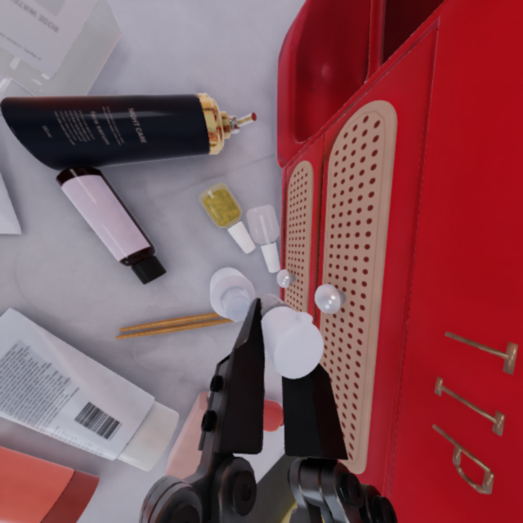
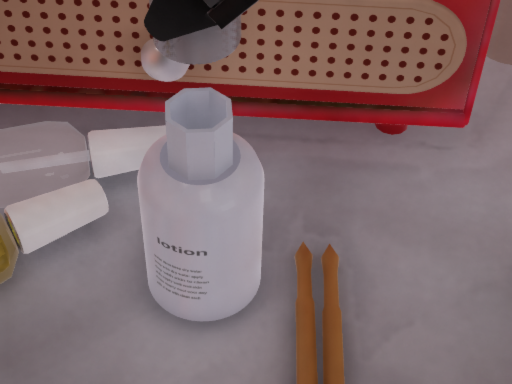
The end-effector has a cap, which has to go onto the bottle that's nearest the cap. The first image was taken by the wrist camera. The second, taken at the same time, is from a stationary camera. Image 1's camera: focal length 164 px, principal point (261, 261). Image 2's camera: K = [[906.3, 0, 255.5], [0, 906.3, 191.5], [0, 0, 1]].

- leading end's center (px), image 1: (264, 311)
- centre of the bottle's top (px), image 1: (238, 308)
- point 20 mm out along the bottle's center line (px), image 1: (244, 321)
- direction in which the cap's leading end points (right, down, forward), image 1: [-0.30, -0.08, 0.95]
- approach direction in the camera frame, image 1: [-0.30, -0.10, 0.95]
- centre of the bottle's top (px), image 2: (198, 109)
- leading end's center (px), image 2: (197, 38)
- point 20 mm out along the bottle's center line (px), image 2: (196, 52)
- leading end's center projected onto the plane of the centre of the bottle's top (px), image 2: (198, 74)
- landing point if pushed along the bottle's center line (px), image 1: (259, 304)
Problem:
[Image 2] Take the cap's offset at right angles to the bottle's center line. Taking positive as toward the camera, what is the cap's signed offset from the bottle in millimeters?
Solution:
-15 mm
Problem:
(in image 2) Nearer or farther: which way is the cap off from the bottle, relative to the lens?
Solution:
Farther
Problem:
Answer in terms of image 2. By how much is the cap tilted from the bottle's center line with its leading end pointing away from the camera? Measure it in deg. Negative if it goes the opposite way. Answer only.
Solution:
0
